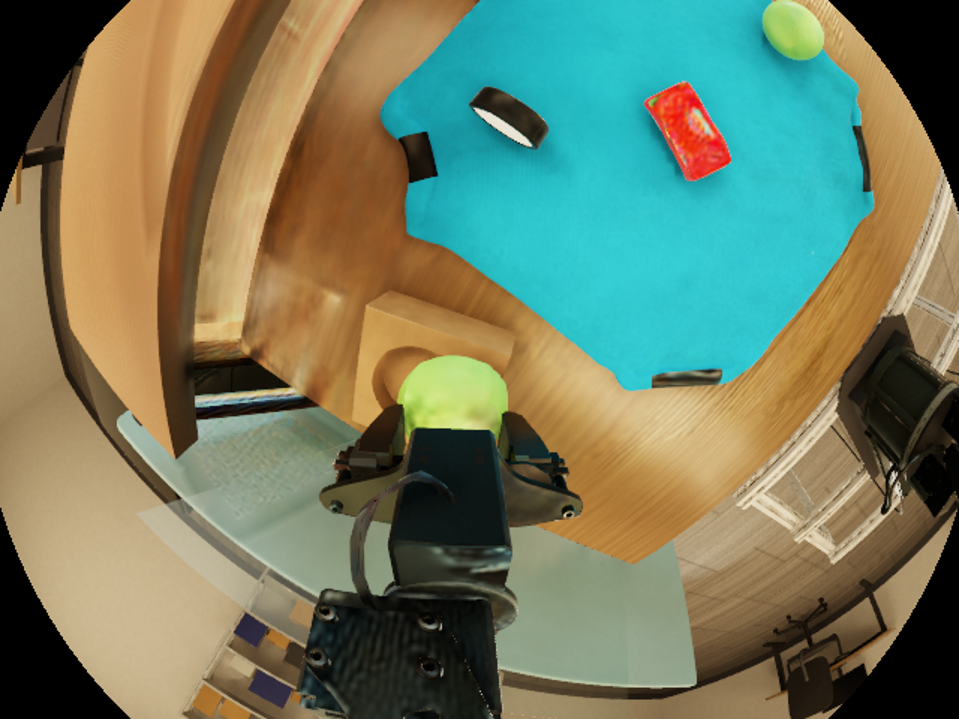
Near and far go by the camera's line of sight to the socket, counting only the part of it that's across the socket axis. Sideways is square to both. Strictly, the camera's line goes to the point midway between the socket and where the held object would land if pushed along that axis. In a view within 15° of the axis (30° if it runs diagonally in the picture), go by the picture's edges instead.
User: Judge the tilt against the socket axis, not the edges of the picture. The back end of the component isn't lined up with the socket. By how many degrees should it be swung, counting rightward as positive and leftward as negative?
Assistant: -13°

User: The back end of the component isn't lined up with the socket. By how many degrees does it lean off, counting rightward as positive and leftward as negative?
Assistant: +13°

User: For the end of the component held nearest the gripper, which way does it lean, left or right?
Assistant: right

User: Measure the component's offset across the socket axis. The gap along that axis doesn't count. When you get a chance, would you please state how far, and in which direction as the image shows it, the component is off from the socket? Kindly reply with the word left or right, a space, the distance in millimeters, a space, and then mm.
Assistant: right 22.0 mm

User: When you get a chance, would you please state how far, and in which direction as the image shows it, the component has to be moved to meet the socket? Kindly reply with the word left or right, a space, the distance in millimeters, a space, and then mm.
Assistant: left 22.0 mm

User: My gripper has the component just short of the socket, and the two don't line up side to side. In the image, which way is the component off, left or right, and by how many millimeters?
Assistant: Right, 22.0 mm

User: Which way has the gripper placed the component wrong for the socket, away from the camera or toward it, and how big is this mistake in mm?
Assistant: Toward the camera, 17.1 mm.

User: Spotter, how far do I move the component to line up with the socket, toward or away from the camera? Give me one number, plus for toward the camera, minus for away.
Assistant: -17.1 mm
